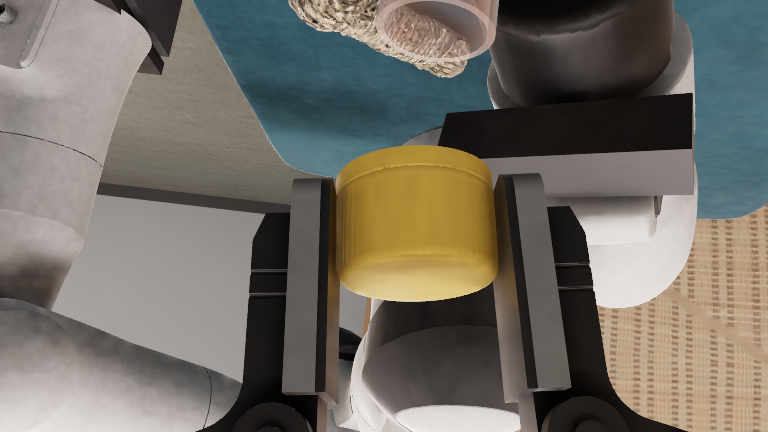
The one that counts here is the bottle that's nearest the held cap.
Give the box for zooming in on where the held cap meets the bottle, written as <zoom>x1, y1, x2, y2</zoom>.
<zoom>250, 0, 670, 420</zoom>
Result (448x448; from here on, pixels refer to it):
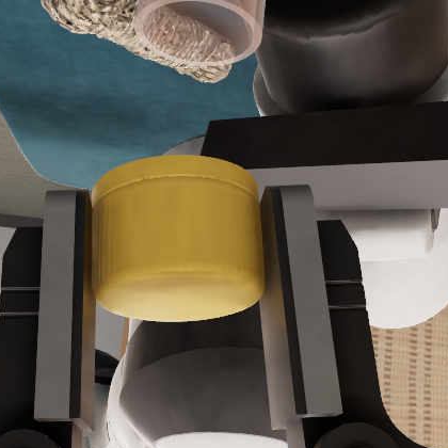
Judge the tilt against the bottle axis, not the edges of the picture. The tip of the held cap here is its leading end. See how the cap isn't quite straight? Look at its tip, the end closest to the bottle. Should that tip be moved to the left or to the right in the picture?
Right
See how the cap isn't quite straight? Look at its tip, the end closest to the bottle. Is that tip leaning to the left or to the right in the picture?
Left
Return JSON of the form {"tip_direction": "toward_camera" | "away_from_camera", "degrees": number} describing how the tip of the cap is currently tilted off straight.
{"tip_direction": "away_from_camera", "degrees": 8}
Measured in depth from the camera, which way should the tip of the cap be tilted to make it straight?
Toward the camera
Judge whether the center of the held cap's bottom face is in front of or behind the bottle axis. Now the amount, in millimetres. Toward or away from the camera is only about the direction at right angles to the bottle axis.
0.1 mm in front
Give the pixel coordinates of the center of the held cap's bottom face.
(174,195)
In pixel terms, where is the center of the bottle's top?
(197,34)
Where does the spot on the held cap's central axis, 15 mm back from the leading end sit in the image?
(177,272)
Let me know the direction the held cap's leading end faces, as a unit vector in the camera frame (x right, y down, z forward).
[-0.01, -0.92, 0.39]
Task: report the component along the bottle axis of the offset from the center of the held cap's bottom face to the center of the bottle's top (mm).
33.7
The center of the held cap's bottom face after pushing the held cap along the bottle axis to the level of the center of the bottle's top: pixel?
(194,33)
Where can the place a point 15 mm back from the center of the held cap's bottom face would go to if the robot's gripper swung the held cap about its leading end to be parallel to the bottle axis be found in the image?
(165,274)
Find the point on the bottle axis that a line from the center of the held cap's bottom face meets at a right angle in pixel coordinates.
(178,195)
